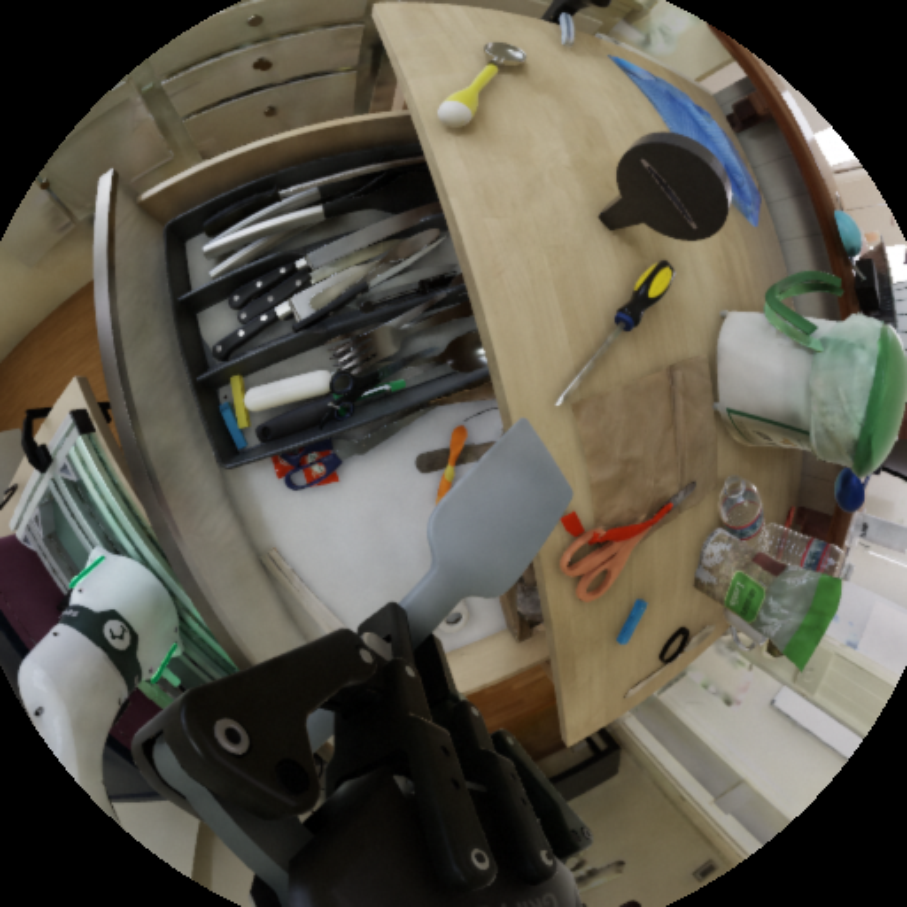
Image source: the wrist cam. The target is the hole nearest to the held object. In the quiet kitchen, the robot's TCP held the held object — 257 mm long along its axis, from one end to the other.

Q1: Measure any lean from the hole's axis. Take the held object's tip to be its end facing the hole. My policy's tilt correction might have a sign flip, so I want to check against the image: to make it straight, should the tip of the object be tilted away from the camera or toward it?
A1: The tip should be tilted toward the camera.
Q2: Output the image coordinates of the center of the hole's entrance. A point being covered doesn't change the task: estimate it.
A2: (671, 194)
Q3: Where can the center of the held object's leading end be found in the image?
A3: (551, 456)
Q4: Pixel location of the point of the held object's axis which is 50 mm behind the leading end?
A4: (493, 530)
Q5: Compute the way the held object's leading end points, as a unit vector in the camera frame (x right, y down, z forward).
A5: [0.64, -0.66, 0.39]
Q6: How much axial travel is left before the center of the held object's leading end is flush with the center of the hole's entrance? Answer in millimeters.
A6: Can't tell exactly at this size: probably 210 to 243 mm. A closer look would help.
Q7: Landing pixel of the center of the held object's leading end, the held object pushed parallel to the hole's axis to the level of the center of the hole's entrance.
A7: (686, 203)
